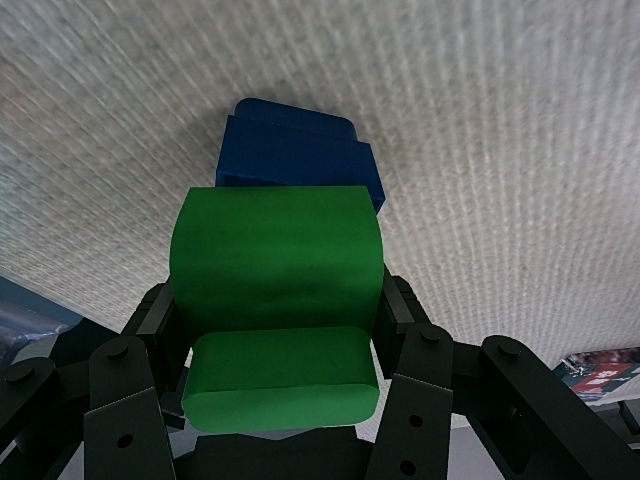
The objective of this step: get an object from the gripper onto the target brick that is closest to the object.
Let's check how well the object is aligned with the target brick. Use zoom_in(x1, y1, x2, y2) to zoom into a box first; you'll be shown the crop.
zoom_in(80, 90, 460, 470)
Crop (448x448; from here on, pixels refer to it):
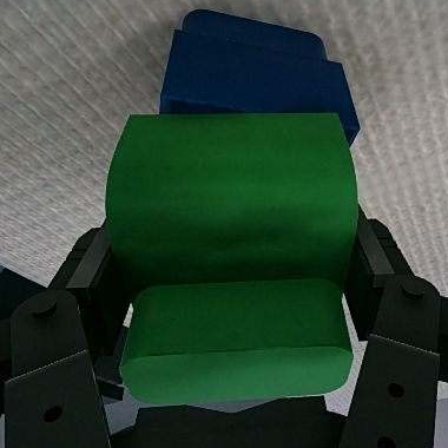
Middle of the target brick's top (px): (246, 178)
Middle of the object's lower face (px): (239, 191)
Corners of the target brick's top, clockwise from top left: (160, 93), (361, 127), (303, 235), (152, 220)
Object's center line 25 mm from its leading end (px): (238, 245)
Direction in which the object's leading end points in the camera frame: [-0.08, -0.63, 0.77]
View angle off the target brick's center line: 49 deg
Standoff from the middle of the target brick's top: 5.8 mm
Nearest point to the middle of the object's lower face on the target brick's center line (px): (246, 191)
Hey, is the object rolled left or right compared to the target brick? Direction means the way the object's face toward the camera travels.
Left
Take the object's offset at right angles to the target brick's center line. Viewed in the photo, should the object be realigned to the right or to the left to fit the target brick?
Right
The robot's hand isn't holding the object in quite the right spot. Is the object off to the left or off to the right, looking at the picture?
It's off to the left.
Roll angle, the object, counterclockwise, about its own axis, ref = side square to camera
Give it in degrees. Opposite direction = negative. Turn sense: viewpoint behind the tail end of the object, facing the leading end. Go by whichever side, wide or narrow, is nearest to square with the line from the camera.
3
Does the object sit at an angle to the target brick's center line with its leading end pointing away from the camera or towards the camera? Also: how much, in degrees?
9 deg away
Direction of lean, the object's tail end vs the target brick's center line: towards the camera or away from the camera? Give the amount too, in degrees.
9 deg towards
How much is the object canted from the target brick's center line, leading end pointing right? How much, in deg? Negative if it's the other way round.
0
